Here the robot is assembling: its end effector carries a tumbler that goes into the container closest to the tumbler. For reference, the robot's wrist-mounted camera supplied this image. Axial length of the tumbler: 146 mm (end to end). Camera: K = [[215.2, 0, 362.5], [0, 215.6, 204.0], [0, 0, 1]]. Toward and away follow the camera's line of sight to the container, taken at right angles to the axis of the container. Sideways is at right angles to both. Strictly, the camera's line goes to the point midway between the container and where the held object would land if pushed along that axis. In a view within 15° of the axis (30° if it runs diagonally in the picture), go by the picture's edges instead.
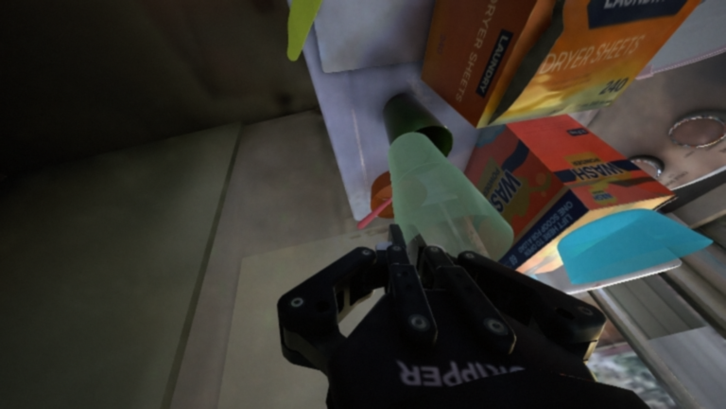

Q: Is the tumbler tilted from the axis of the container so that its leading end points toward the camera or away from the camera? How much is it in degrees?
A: away, 12 deg
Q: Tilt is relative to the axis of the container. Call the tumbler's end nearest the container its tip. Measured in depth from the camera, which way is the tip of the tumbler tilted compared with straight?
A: Away from the camera
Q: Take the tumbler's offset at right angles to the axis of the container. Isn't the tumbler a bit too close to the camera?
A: Yes
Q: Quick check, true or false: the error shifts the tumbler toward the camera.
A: True
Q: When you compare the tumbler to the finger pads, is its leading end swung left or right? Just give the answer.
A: left
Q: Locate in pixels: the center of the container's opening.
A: (423, 152)
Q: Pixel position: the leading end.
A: (409, 152)
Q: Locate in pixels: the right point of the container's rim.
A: (451, 136)
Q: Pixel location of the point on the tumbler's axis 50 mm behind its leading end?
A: (420, 176)
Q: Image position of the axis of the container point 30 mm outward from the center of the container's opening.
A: (431, 168)
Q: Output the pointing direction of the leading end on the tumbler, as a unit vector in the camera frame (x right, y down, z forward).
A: [-0.07, -0.67, 0.74]
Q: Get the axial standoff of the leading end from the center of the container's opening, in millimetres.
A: 7.7 mm
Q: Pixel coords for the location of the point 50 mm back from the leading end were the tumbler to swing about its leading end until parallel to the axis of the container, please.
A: (423, 182)
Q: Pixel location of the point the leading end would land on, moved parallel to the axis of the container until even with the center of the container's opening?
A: (407, 148)
